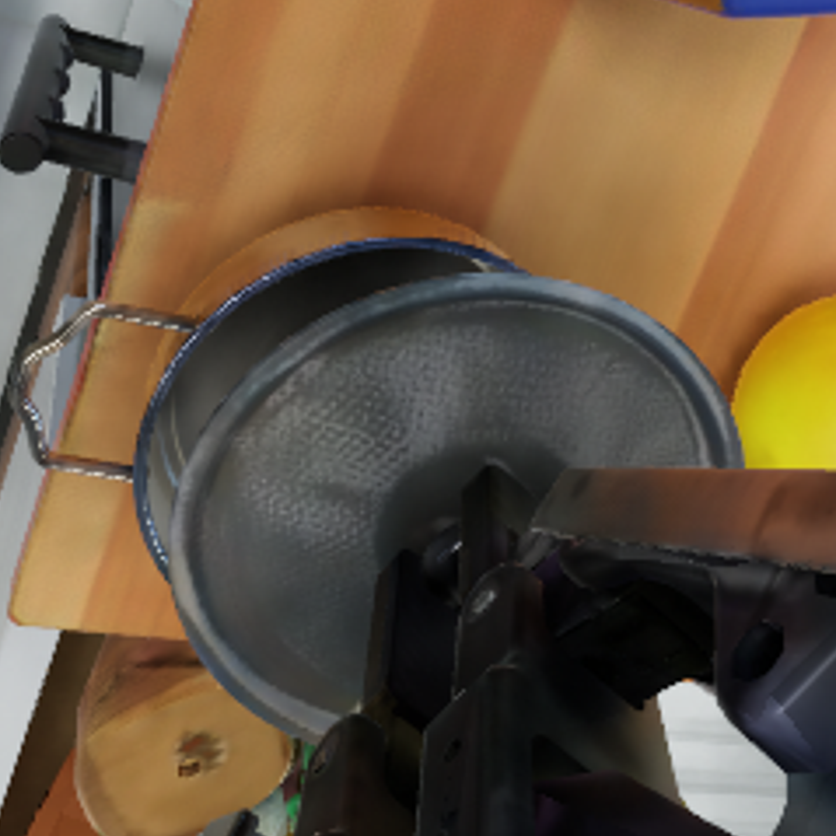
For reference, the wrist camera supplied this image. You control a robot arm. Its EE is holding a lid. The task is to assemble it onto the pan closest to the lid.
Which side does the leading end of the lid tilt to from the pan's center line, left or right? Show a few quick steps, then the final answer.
Leading end at (469, 529)
10 mm back along its center line: (478, 568)
If it were straight, that would be at (486, 565)
The difference has a component of 8.6 px left
At about 6.21 px/mm, that's 8.6 / 6.21 = 1.4 mm
Its rear end leans asin(1.4 / 10) = 8° that way, so its leading end points right
Answer: Right

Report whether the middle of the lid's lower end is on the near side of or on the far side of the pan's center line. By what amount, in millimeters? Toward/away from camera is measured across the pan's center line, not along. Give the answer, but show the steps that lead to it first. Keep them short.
Leading end at (469, 529), pan at (383, 457)
Gap along the axis ≈ 46.4 mm
Pushed straight on, it lands at (407, 399)
Its miss has a component of 42.7 px to the near side
Scale that way ≈ 4.05 px/mm
Offset = 42.7 / 4.05 = 10.5 mm
Answer: 10.5 mm to the near side

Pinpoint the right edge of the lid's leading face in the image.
(734, 425)

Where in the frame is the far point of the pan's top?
(458, 625)

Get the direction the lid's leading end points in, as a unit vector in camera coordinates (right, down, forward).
[-0.21, -0.34, 0.92]

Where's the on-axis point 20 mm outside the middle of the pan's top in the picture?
(405, 512)

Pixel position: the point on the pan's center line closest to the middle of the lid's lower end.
(439, 598)
